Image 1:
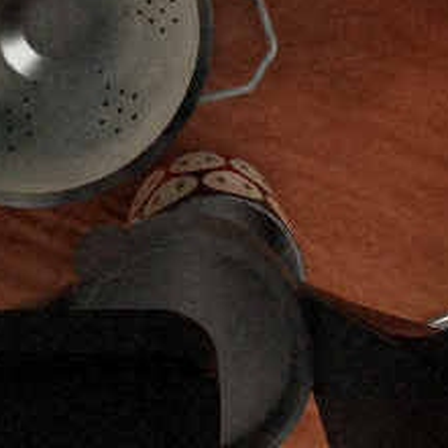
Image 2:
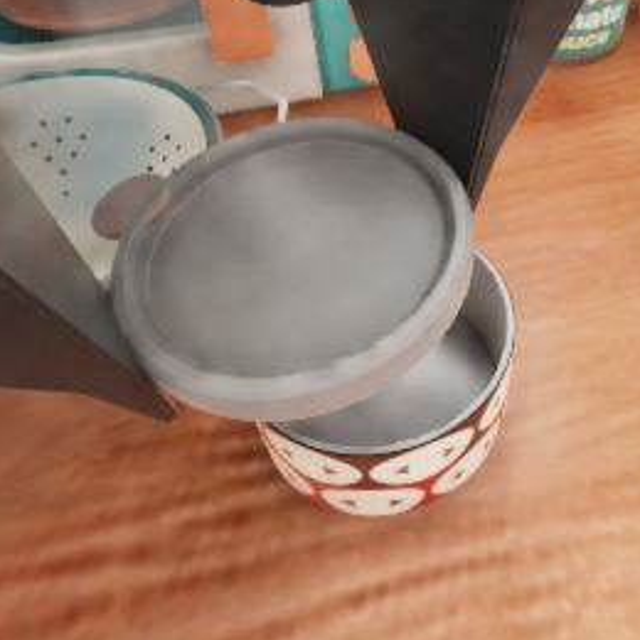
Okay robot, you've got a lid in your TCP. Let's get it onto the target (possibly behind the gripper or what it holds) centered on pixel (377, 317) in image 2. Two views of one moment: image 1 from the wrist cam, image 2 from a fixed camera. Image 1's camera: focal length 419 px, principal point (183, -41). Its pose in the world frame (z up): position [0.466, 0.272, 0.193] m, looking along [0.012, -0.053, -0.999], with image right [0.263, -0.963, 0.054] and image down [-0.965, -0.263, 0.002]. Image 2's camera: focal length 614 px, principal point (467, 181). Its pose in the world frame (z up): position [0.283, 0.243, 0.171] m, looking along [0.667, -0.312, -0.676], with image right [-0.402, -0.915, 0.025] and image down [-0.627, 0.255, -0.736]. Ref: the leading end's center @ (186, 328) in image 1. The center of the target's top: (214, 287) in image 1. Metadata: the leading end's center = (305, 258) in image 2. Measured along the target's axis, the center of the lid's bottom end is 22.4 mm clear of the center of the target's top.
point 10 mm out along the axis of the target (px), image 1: (218, 312)
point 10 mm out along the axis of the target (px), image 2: (373, 290)
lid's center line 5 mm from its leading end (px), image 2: (300, 242)
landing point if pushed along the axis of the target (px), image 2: (321, 323)
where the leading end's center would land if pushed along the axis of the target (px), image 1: (182, 269)

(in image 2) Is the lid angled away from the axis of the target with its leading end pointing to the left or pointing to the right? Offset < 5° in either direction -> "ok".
ok

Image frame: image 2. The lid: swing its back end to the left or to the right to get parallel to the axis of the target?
right

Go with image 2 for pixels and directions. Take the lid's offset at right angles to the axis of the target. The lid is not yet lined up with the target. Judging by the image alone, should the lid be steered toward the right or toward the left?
Toward the right

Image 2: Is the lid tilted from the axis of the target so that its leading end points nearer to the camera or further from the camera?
further

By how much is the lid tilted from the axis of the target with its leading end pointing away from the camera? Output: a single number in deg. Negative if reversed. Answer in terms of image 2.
2

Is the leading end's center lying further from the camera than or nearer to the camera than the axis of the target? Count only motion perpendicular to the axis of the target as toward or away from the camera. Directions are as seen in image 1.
nearer

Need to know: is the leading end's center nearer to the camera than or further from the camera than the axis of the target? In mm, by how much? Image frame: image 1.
7.6 mm nearer
